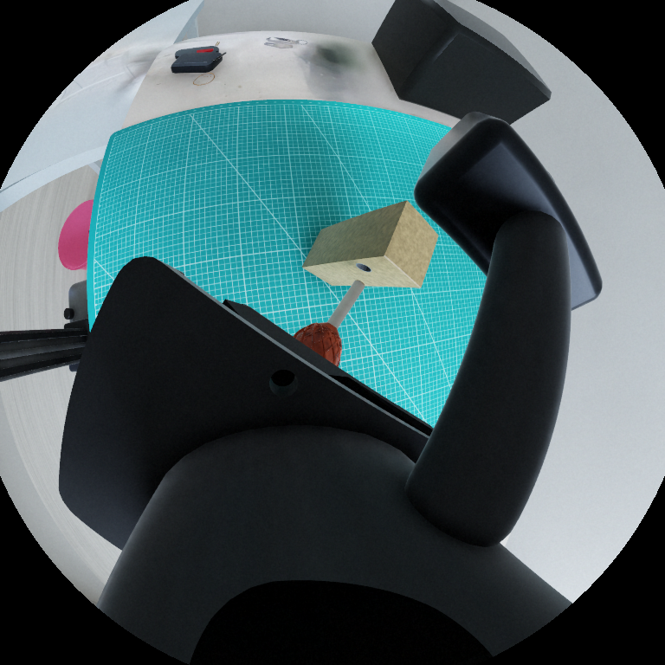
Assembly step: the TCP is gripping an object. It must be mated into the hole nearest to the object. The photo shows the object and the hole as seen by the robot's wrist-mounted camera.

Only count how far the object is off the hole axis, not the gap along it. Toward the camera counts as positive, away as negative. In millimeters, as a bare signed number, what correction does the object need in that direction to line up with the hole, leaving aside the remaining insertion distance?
-3.4
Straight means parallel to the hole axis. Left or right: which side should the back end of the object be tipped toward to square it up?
Right
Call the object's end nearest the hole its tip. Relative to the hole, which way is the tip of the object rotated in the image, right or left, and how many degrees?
Right, 9.3 degrees
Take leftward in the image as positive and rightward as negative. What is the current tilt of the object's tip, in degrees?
-9.3°
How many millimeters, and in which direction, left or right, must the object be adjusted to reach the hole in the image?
1.8 mm, left
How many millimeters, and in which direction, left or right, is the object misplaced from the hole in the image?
1.8 mm, right
